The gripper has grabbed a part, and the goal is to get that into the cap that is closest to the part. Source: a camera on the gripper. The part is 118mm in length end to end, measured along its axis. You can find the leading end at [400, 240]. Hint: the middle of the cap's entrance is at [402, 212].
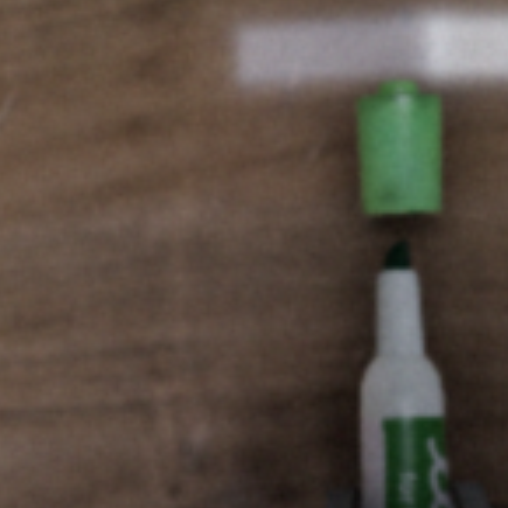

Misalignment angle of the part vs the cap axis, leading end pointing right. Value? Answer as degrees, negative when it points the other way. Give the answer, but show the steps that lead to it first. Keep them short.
Leading end at [400, 240]
30 mm back along its center line: [405, 391]
If it were straight, that would be at [405, 389]
The difference has a component of 0.2 px right
At about 5.04 px/mm, that's 0.2 / 5.04 = 0.0 mm
Its back end leans asin(0.0 / 30) = 0° that way
=> 0
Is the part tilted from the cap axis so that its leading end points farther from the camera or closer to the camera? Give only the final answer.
farther
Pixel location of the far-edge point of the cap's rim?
[402, 213]
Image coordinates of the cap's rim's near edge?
[402, 212]
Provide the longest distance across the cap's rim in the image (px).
48
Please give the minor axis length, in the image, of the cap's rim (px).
1
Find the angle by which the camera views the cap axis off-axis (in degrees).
89
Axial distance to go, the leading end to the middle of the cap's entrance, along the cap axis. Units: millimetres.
5.6 mm
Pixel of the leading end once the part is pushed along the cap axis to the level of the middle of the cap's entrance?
[399, 212]
